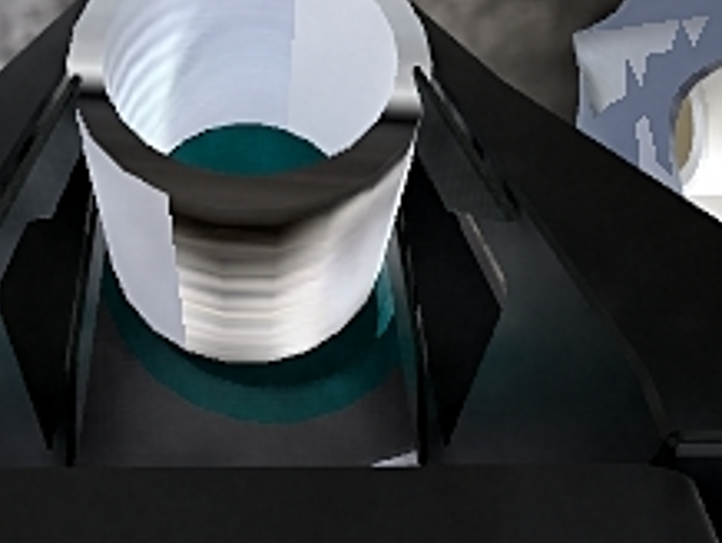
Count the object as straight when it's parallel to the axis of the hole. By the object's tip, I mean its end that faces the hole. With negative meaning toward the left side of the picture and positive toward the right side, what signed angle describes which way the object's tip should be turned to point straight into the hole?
-3°
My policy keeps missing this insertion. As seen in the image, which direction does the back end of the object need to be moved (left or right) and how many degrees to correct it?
Right, 3 degrees
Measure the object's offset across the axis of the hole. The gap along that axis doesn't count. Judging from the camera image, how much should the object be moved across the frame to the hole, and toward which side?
3.6 mm toward the right
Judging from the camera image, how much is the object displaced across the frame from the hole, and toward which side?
3.6 mm toward the left
